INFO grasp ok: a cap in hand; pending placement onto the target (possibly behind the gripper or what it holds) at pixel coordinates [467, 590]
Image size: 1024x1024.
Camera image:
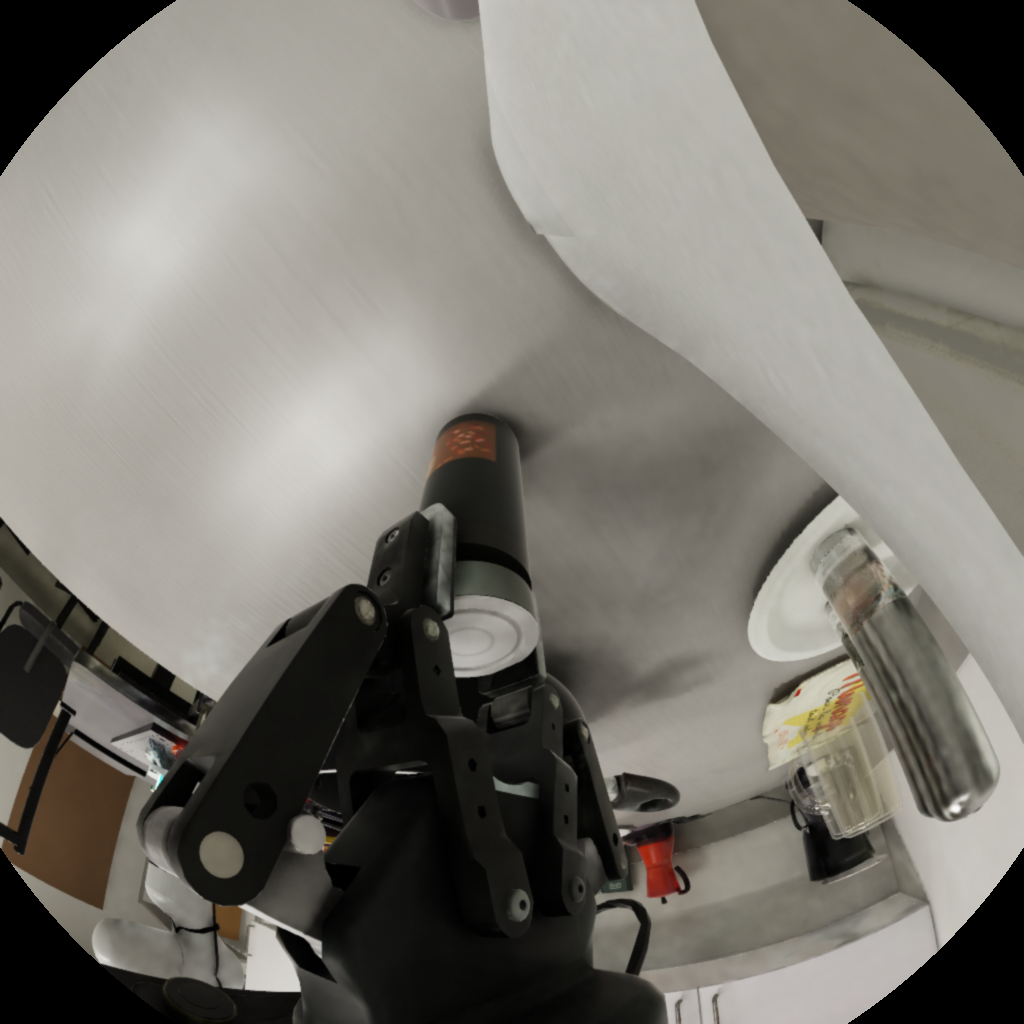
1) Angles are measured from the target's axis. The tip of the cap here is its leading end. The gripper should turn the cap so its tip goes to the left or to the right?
So the tip goes to the right.
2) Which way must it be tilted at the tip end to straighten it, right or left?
right
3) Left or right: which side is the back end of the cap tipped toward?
Right
